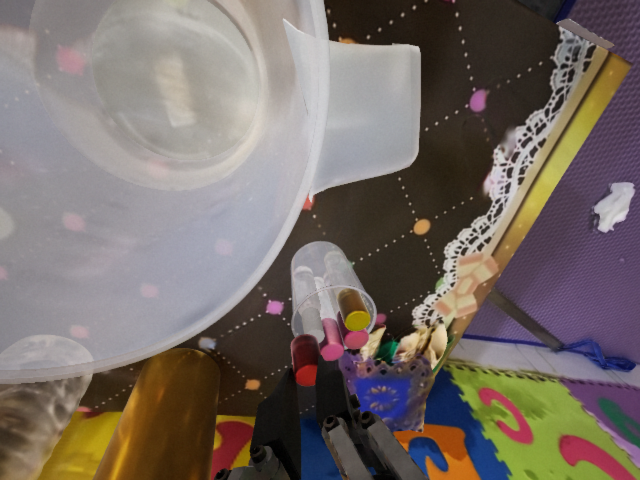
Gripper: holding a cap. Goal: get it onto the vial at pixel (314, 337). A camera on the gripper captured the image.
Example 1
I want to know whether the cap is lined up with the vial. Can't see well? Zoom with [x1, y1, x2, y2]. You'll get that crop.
[240, 300, 340, 400]
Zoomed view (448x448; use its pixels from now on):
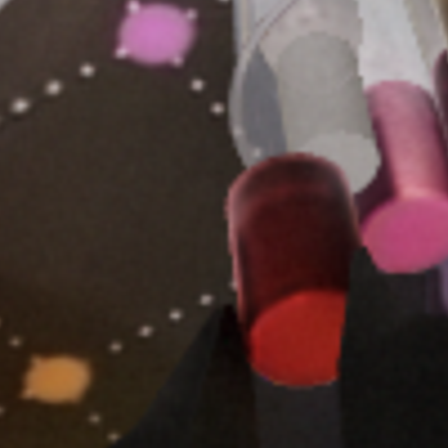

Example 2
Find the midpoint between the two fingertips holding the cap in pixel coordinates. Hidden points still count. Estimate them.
[306, 286]

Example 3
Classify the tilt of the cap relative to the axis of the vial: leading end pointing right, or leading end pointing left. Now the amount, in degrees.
Left, 0.9°

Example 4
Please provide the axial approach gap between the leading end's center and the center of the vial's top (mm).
6.4 mm

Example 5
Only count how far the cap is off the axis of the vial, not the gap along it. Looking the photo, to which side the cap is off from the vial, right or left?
Left

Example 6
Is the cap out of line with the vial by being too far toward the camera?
Yes

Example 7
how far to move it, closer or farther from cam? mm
farther, 2.3 mm

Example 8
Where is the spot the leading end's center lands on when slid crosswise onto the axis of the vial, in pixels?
[342, 200]

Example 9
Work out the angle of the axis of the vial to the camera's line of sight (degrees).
45.7°

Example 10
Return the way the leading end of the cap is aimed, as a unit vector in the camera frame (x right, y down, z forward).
[-0.17, -0.46, 0.87]

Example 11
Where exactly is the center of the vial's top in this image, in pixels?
[335, 166]

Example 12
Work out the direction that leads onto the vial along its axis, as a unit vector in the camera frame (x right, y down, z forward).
[-0.16, -0.47, 0.87]

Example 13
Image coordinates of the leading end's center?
[288, 198]

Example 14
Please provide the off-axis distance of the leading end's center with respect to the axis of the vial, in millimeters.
7.4 mm
